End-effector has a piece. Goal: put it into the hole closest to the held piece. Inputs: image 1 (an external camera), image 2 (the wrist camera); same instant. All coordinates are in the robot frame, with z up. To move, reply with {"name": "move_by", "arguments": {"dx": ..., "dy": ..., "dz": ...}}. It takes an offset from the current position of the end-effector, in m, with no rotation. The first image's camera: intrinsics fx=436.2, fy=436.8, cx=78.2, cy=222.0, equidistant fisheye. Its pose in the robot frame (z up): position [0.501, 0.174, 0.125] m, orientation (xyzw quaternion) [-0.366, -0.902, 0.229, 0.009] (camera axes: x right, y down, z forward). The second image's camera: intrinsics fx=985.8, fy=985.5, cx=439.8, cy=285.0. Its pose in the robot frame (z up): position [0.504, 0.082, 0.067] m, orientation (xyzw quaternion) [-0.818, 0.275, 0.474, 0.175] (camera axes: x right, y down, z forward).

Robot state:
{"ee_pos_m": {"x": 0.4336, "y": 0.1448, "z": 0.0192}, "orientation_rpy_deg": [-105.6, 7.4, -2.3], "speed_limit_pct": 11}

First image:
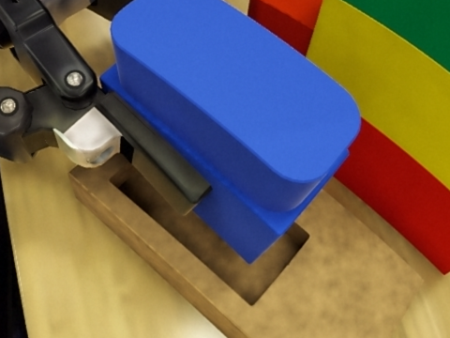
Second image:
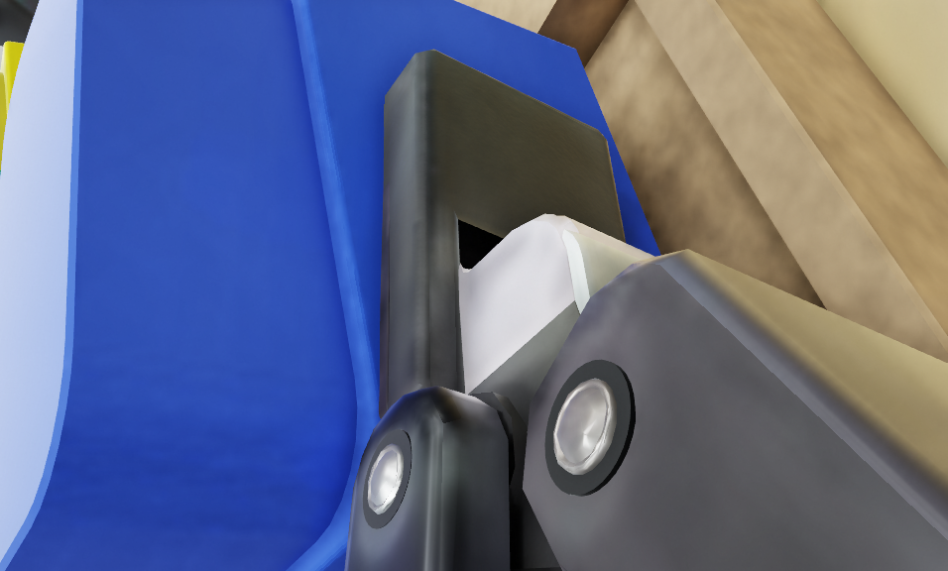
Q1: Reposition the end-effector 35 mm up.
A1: {"name": "move_by", "arguments": {"dx": 0.0000, "dy": 0.0000, "dz": 0.0350}}
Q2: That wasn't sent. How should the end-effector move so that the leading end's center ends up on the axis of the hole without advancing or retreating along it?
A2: {"name": "move_by", "arguments": {"dx": 0.0090, "dy": 0.0077, "dz": 0.0000}}
